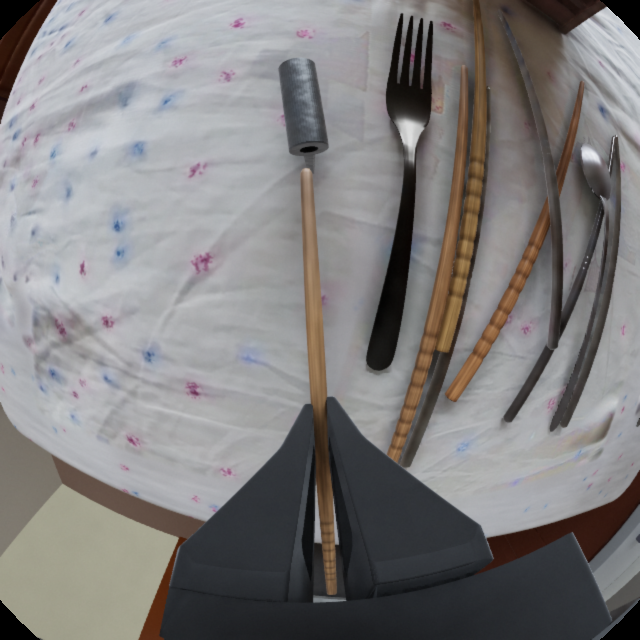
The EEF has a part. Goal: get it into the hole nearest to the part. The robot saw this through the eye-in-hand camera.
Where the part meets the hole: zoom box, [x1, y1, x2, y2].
[260, 120, 390, 250]
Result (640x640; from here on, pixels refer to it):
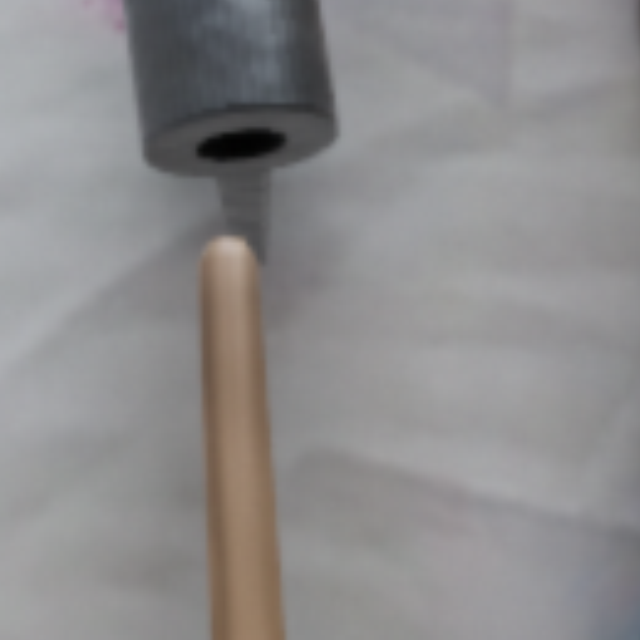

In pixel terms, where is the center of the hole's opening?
[241, 145]

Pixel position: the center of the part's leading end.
[226, 243]

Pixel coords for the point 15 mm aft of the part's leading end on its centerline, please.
[238, 463]

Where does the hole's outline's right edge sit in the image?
[287, 139]

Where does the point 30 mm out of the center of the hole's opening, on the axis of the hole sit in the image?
[299, 559]

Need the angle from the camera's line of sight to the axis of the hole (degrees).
70

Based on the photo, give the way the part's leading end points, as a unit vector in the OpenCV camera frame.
[-0.05, -0.97, -0.24]

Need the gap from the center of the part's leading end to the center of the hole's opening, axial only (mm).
8

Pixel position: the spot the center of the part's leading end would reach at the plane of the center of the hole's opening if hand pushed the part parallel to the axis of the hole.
[210, 126]

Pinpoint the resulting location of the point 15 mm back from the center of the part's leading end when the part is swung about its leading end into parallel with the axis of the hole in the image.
[257, 461]

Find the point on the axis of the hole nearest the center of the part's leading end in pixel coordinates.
[257, 257]

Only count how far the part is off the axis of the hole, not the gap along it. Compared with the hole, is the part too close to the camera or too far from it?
Too close

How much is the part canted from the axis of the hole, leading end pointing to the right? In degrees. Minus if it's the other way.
5

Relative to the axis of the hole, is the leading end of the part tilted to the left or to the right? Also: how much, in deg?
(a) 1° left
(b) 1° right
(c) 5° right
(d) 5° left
c

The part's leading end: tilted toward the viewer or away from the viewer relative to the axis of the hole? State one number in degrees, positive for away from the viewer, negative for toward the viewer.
0
